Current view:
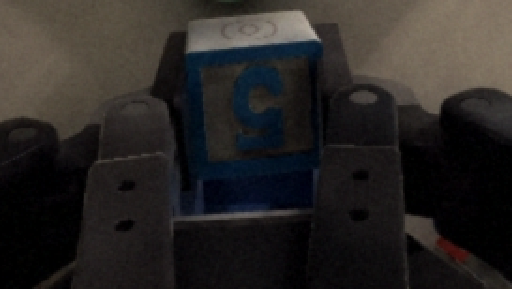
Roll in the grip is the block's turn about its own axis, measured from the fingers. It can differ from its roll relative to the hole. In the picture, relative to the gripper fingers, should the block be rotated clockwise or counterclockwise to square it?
It should be rotated clockwise.
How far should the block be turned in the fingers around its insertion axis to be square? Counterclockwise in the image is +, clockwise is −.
-5°
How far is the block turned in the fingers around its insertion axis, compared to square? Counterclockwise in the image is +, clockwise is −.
5°
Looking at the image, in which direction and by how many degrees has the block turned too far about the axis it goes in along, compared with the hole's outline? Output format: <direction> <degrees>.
counterclockwise 4
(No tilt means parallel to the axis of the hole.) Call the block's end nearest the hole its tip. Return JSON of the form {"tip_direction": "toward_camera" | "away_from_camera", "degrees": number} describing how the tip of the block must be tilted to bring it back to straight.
{"tip_direction": "away_from_camera", "degrees": 13}
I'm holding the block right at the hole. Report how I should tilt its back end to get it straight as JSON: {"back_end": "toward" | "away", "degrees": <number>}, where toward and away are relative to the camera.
{"back_end": "toward", "degrees": 13}
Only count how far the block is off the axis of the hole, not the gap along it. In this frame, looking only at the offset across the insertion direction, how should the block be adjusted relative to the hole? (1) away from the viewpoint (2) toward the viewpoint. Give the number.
1
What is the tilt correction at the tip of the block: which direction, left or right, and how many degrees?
Left, 3°
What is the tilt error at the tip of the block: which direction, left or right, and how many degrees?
Right, 3°
